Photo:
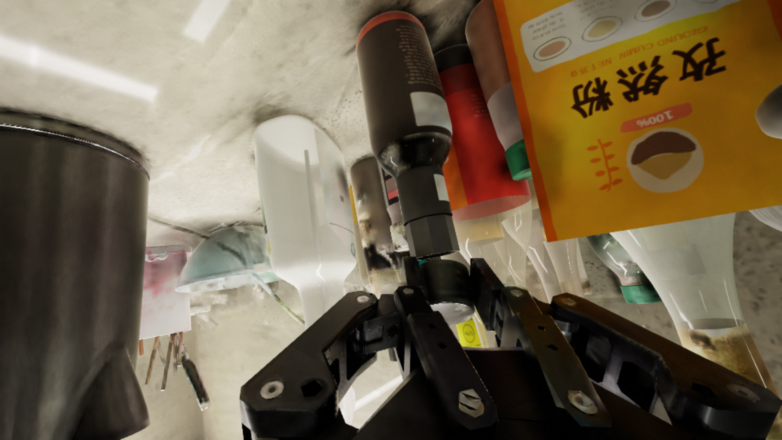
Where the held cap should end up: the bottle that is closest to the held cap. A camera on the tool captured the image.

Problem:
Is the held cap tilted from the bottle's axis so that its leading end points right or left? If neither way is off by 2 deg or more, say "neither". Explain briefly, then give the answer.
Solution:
Leading end at [439, 274]
20 mm back along its center line: [443, 307]
If it were straight, that would be at [447, 309]
The difference has a component of 3.1 px left
At about 1.82 px/mm, that's 3.1 / 1.82 = 1.7 mm
Its back end leans asin(1.7 / 20) = 5° that way, so its leading end points right
Final answer: Right
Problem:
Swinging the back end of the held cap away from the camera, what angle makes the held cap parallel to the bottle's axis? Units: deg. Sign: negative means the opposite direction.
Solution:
28
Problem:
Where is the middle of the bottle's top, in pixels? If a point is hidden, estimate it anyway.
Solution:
[435, 255]
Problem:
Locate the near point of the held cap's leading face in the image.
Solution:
[437, 259]
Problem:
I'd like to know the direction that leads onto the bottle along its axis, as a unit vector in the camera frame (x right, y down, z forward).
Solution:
[-0.19, -0.96, 0.22]
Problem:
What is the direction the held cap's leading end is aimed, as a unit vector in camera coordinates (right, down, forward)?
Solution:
[-0.01, -0.77, 0.64]
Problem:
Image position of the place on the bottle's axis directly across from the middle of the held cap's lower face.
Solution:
[439, 274]
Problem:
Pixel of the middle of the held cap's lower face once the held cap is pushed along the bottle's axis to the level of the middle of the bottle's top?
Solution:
[435, 256]
